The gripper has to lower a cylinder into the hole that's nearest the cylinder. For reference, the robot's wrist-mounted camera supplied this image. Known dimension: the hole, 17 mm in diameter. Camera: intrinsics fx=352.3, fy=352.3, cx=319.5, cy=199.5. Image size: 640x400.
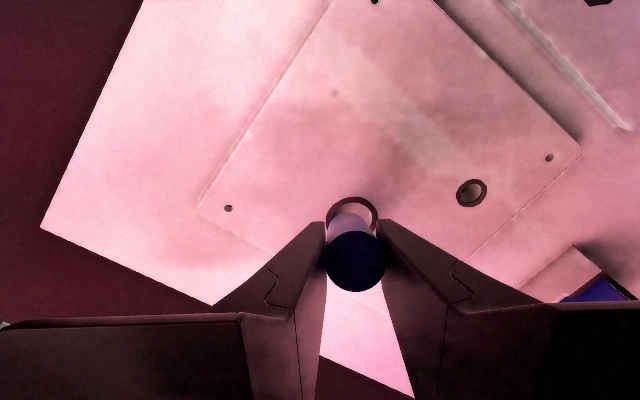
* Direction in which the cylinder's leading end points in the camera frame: [0.04, -0.06, 1.00]
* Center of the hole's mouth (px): x=351, y=220
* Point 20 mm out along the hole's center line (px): x=359, y=249
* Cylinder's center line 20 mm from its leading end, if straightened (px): x=355, y=264
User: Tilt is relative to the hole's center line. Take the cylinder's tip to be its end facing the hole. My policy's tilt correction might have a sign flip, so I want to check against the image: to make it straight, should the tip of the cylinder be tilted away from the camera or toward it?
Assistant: The tip should be tilted toward the camera.
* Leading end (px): x=347, y=232
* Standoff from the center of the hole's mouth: 0.0074 m
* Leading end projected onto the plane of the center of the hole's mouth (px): x=345, y=222
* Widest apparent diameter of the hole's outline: 41 px
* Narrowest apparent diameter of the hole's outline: 35 px
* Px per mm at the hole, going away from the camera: 2.0
